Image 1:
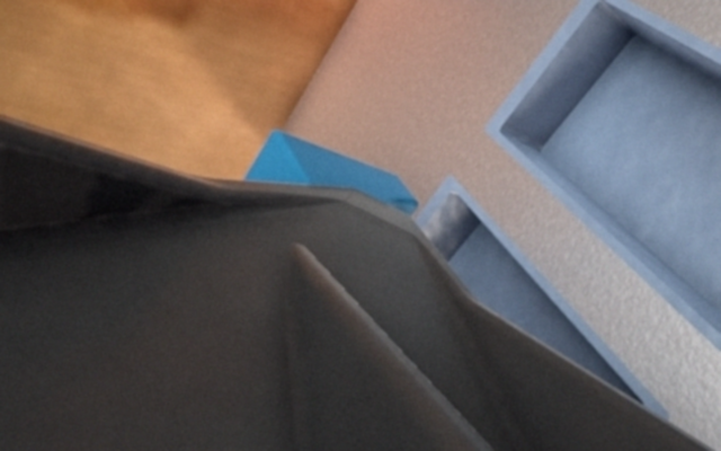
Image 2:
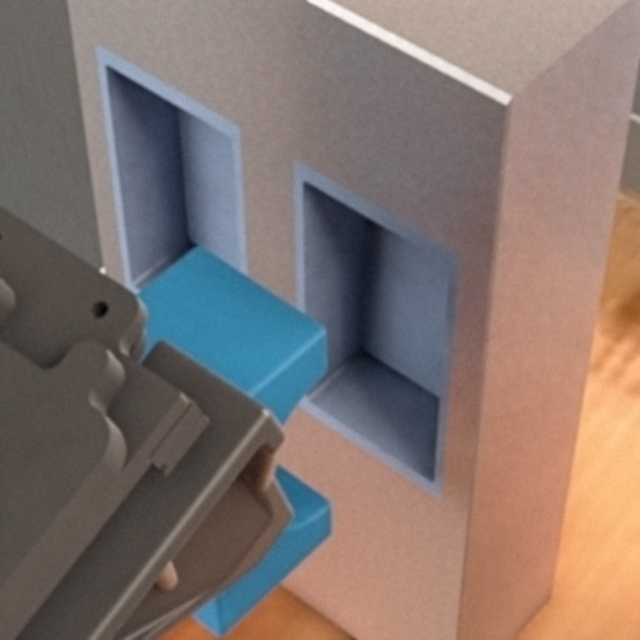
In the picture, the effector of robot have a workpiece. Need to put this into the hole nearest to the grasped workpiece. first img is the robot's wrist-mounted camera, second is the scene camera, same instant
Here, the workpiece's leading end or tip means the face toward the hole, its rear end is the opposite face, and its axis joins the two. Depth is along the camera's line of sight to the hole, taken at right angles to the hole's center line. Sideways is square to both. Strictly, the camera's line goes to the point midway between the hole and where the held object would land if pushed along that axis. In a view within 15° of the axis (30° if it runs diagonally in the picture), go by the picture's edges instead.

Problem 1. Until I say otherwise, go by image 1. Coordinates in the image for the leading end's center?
(424, 332)
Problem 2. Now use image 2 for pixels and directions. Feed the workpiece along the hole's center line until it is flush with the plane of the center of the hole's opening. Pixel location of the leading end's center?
(358, 317)
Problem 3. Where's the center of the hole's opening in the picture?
(371, 338)
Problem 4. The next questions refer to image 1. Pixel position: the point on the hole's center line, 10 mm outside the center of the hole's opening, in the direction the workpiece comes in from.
(454, 331)
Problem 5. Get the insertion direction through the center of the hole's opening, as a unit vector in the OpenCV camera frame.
[0.73, 0.17, 0.66]
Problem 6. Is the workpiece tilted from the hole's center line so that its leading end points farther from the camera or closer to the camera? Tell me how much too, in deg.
0°
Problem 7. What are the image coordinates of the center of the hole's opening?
(483, 333)
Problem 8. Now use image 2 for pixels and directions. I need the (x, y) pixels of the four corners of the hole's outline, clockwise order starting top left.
(302, 178), (449, 264), (434, 484), (306, 399)
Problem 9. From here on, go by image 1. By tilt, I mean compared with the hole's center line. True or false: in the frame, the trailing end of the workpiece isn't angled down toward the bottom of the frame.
True
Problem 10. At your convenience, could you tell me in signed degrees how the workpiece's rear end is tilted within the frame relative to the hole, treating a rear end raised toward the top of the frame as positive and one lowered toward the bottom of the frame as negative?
+2°
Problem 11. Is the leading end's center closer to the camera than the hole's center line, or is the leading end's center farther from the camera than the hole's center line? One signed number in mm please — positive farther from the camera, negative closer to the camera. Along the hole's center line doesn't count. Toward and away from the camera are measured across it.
-4.8
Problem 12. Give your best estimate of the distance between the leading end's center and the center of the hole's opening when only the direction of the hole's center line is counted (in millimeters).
25.2
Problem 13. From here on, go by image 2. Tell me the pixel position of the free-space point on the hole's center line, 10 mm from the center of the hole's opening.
(337, 369)
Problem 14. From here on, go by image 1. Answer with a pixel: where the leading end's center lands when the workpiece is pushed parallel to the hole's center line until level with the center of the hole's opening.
(502, 337)
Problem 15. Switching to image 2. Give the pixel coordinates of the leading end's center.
(269, 395)
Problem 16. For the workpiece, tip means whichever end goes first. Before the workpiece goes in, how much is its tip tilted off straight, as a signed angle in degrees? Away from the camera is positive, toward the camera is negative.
-2°
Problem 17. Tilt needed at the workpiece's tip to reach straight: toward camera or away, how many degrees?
Away, 2°
